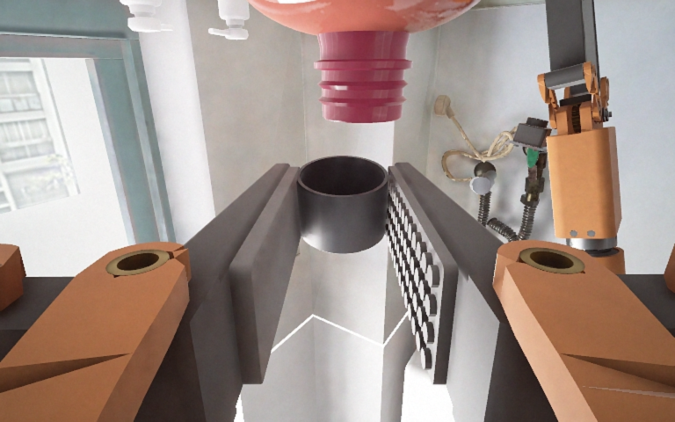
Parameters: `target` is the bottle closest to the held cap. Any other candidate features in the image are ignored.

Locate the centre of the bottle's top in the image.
(362, 117)
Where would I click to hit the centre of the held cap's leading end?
(342, 174)
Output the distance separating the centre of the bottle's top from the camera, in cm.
10.7 cm
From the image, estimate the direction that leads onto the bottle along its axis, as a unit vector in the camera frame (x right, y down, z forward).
[-0.01, -0.93, -0.36]
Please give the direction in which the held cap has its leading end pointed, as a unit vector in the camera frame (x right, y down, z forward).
[0.00, -0.85, -0.53]
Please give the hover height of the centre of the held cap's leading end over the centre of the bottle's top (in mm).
14.4 mm
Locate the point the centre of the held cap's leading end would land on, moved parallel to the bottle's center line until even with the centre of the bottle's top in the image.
(342, 121)
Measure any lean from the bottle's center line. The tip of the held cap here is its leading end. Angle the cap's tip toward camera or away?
away
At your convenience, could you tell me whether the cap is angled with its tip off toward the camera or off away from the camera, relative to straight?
Toward
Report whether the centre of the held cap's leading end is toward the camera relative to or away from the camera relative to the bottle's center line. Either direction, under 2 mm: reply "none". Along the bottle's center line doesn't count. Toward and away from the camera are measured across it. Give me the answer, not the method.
Toward
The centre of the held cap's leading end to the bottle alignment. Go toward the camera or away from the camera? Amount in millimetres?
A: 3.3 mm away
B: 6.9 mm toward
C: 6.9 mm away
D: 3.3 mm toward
C
